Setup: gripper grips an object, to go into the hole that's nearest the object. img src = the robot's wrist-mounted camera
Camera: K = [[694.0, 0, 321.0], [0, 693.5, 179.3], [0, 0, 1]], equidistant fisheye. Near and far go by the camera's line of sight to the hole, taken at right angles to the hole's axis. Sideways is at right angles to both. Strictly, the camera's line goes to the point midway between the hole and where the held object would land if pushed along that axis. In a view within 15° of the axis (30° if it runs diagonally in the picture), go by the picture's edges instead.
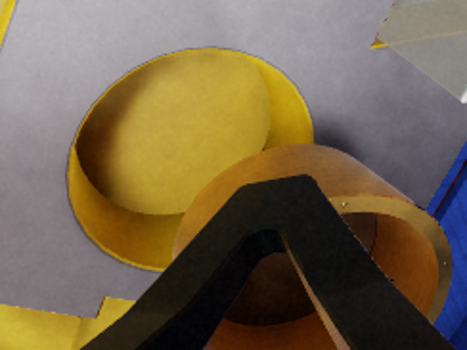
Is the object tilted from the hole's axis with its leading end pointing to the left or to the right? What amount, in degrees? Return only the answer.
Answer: 1° right

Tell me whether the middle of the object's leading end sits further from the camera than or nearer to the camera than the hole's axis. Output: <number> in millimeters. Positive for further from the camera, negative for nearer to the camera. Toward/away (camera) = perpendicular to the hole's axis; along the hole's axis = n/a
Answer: 16.1

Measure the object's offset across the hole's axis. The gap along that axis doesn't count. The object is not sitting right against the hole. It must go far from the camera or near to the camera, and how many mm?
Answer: Near to the camera, by 16.1 mm.
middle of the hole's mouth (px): [196, 170]
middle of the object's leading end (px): [281, 241]
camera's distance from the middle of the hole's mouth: 16.0 cm
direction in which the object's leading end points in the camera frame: [-0.38, -0.52, 0.76]
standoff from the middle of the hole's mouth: 17.6 mm
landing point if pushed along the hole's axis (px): [255, 199]
